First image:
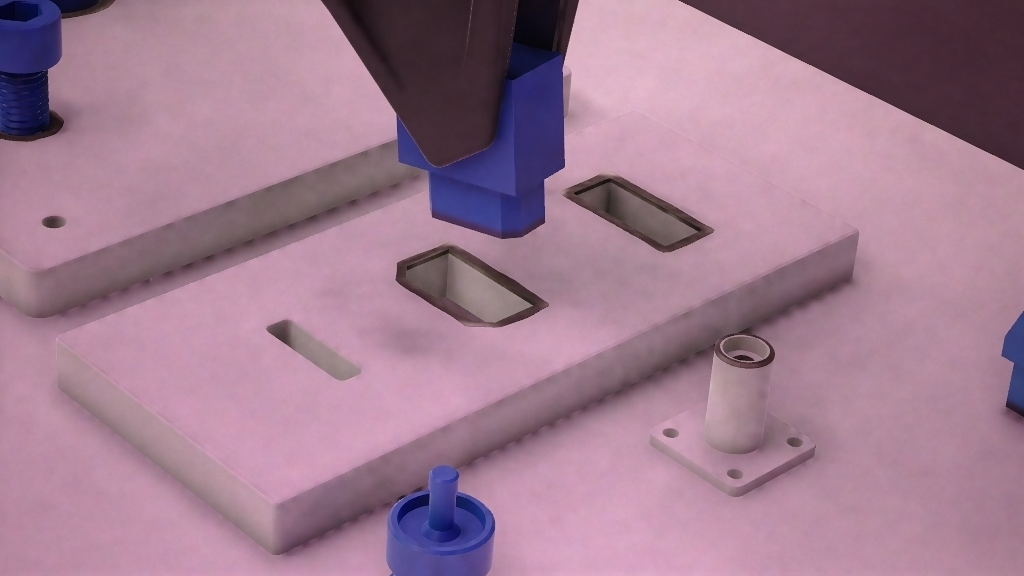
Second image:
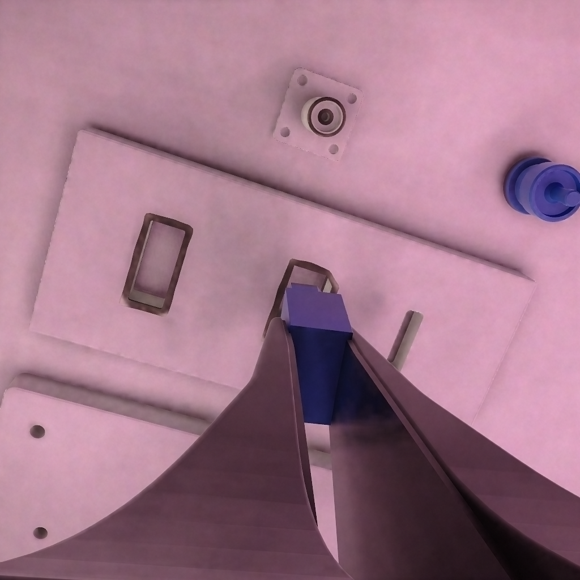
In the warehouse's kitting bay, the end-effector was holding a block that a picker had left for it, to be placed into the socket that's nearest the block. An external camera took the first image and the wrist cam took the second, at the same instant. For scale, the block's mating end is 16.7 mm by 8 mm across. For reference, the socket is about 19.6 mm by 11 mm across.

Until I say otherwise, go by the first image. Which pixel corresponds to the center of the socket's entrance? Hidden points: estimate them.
(465, 287)

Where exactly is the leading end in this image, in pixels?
(483, 218)

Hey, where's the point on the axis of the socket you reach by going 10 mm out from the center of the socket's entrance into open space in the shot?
(469, 229)

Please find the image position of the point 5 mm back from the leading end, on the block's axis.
(482, 187)

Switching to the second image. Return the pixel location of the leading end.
(302, 317)

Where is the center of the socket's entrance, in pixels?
(301, 308)

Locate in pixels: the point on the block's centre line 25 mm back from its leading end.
(311, 374)

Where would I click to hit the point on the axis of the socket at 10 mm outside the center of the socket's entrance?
(306, 321)

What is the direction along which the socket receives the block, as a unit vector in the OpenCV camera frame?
[-0.08, -0.29, 0.95]

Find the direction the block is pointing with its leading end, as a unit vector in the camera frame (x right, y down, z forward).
[-0.05, -0.40, 0.92]

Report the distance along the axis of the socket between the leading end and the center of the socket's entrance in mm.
12 mm

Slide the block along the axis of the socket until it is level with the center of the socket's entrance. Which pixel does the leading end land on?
(297, 302)

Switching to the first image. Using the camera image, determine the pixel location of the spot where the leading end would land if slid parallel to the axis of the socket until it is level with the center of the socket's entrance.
(478, 287)

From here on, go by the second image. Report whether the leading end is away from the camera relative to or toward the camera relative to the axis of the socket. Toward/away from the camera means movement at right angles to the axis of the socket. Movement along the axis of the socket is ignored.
Toward

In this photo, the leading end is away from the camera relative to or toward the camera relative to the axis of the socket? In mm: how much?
Toward, 2 mm

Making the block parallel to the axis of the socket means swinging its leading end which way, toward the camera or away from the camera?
Away

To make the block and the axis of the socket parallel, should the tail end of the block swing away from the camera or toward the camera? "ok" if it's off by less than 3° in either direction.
Toward

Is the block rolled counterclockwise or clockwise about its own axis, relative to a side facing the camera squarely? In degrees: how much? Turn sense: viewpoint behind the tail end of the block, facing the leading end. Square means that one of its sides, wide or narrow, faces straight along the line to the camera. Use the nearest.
Clockwise, 18°

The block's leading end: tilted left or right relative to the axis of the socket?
Right

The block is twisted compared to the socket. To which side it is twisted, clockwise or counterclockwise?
Counterclockwise

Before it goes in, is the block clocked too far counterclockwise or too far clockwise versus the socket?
counterclockwise

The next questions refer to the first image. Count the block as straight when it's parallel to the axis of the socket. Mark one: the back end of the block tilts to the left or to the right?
left
